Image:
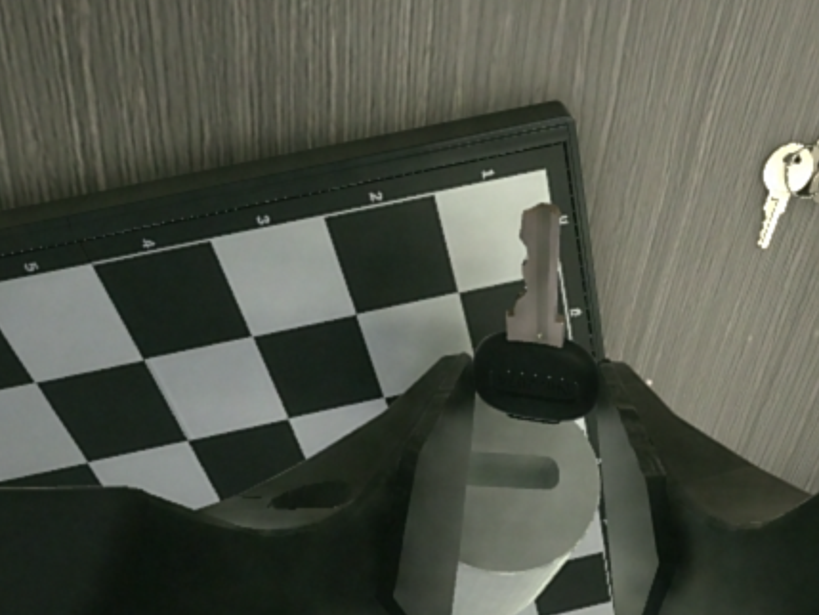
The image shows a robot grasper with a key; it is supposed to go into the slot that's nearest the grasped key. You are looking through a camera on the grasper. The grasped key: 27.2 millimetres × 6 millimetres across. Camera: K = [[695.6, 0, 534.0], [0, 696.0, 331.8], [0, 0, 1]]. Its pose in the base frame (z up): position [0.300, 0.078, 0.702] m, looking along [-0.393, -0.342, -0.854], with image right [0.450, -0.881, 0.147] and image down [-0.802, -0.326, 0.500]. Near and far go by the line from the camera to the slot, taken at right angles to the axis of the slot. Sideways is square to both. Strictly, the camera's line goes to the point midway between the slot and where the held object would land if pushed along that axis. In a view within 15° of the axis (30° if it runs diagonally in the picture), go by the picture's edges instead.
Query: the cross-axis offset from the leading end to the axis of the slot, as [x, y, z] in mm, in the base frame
[-0.6, 1.7, 0.2]
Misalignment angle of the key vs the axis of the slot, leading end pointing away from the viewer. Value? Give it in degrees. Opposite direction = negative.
5
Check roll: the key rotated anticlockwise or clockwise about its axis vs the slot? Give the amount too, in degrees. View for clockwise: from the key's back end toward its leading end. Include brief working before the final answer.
Across its leading end, its midline runs from (499, 406) to (571, 417)
Matched to the slot, that would run from (498, 413) to (572, 411)
So it's rolled about 12° clockwise
Answer: 12 degrees clockwise
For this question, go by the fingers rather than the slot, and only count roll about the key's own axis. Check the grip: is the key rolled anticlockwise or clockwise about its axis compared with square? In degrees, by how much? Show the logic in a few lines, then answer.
Across its leading end, its midline runs from (499, 406) to (571, 417)
Square in the fingers, that would run from (498, 412) to (572, 412)
So it's rolled about 9° clockwise
Answer: 9 degrees clockwise
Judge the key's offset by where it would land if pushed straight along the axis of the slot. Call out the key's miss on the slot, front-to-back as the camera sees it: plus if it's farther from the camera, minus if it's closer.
+0.9 mm
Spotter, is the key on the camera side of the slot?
No
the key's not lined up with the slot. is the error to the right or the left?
to the right
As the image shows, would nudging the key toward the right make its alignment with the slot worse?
Yes
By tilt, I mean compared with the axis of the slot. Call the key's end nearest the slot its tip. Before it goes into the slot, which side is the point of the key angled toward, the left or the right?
It's angled toward the right.
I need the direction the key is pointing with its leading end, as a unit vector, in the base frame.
[-0.79, -0.47, -0.40]
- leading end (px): (535, 412)
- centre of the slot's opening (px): (502, 470)
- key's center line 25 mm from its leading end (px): (535, 349)
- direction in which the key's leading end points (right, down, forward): [0.00, 0.59, 0.81]
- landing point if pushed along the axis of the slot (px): (508, 469)
